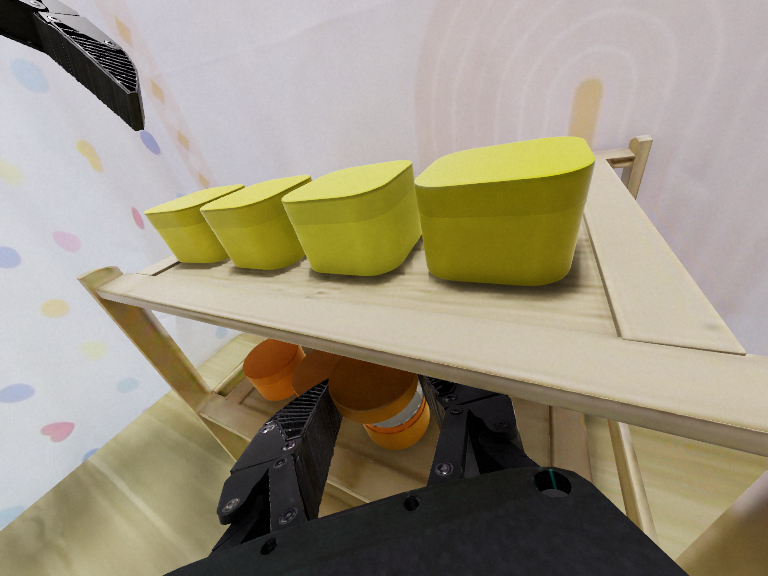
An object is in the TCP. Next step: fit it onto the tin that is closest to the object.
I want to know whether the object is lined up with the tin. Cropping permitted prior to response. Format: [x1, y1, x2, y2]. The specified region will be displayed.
[250, 330, 480, 560]
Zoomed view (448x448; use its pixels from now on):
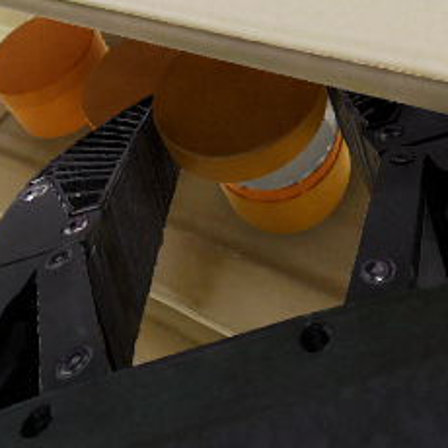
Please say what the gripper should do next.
Tilt the object's upper end 4° to the near side, pivoting on its lower end. Shift the object 0.0062 m right and 0.0138 m to the far side. Then push it straight on.
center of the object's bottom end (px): (244, 103)
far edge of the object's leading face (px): (226, 49)
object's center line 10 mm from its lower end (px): (236, 81)
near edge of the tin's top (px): (294, 184)
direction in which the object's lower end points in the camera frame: [0.23, 0.84, 0.49]
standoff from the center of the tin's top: 0.0329 m
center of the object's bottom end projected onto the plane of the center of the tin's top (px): (266, 161)
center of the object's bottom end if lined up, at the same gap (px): (250, 63)
